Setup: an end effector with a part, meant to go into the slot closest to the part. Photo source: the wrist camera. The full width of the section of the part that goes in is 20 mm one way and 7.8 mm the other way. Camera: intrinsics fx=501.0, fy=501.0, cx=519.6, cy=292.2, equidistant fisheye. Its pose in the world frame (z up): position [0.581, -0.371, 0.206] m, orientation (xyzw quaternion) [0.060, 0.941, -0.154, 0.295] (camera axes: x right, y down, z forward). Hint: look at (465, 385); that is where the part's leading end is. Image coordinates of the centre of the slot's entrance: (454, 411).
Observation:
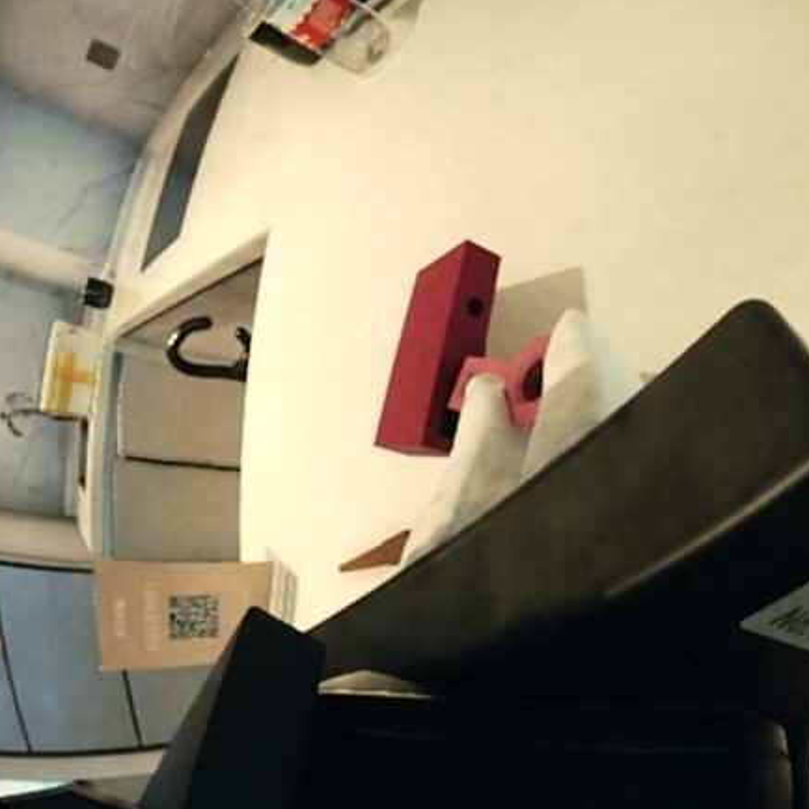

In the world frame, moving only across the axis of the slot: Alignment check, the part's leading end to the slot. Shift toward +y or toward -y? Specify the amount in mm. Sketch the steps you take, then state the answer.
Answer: Move toward the bottom of the picture ≈ 8.6 mm, along [-0.07, 0.97, -0.22]
Move further from the camera ≈ -4.9 mm, along [-0.29, -0.23, -0.93]
y: 8.6 × 0.97 + -4.9 × -0.23 = 9.5 mm
Answer: 9.5 mm +y
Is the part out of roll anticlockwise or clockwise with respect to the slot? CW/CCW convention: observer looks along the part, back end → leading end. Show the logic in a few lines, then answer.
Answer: Across its leading end, its midline runs from (456, 410) to (475, 360)
Matched to the slot, that would run from (457, 411) to (473, 360)
So it's rolled about 4° clockwise
Answer: clockwise
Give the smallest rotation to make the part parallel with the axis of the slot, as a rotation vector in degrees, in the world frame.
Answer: [4, -4, 12]
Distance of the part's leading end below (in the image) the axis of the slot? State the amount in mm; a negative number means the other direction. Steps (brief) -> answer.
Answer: Leading end at (465, 385), slot at (454, 411)
Gap along the axis ≈ 3.7 mm
Pushed straight in, it lands at (460, 386)
Its miss has a component of 23.0 px toward the top of the picture
Scale that way ≈ 2.67 px/mm
Offset = 23.0 / 2.67 = 8.6 mm
Answer: -8.6
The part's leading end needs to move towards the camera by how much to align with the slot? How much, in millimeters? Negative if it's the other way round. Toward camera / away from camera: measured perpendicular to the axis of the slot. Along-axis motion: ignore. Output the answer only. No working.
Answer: 4.9
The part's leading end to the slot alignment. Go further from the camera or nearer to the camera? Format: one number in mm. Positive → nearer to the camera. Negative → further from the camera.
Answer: 4.9
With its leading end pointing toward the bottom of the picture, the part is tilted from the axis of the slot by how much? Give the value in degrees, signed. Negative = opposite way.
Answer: -11
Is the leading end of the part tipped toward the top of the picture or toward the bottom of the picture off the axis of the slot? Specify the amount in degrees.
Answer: 11° up
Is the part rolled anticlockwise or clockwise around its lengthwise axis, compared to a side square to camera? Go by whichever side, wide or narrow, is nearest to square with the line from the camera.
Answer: clockwise
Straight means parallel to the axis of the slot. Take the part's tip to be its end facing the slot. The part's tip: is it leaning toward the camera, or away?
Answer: away
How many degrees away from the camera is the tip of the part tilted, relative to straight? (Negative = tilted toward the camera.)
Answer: 7°
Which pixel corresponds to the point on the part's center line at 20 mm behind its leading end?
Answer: (493, 390)
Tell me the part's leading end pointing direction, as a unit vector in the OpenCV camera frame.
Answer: [-0.55, 0.07, 0.83]
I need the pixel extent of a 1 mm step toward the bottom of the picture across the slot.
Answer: 2.7
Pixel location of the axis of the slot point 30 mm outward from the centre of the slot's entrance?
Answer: (501, 403)
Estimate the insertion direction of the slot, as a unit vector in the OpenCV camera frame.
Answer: [-0.61, 0.27, 0.74]
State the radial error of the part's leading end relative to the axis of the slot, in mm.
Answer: 9.9
